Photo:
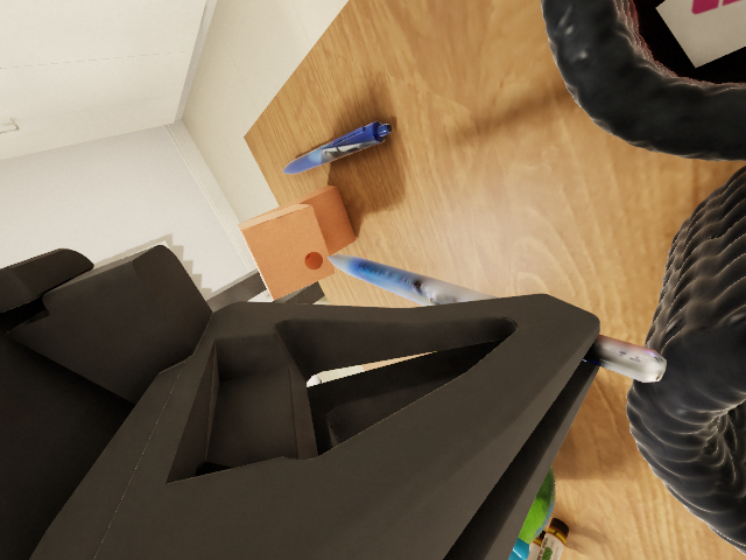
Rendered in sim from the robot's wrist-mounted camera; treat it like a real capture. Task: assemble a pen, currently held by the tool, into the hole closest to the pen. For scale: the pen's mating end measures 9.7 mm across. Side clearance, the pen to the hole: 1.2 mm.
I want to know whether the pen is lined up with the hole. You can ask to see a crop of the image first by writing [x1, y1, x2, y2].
[260, 160, 380, 280]
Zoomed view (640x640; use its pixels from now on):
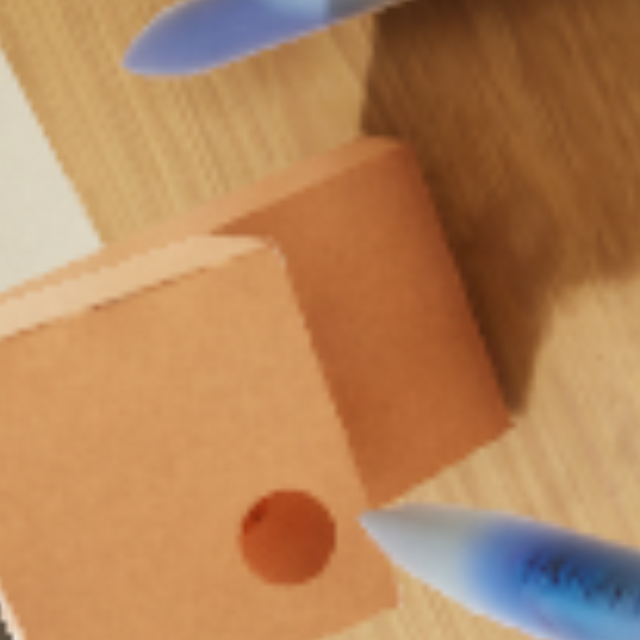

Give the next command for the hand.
Swing the pen's back end 5° left, pivoting on its leading end. Shift the pen 1.3 mm left and 7.4 mm down in the image. Then guide it straight in.
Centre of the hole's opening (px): (288, 538)
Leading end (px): (368, 519)
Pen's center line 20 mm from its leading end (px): (449, 547)
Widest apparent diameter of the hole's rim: 100 px
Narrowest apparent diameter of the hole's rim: 95 px
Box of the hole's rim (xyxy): [238, 489, 336, 587]
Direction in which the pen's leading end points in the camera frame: [-0.51, -0.20, 0.83]
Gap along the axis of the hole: 29.0 mm
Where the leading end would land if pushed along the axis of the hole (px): (295, 478)
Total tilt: 6°
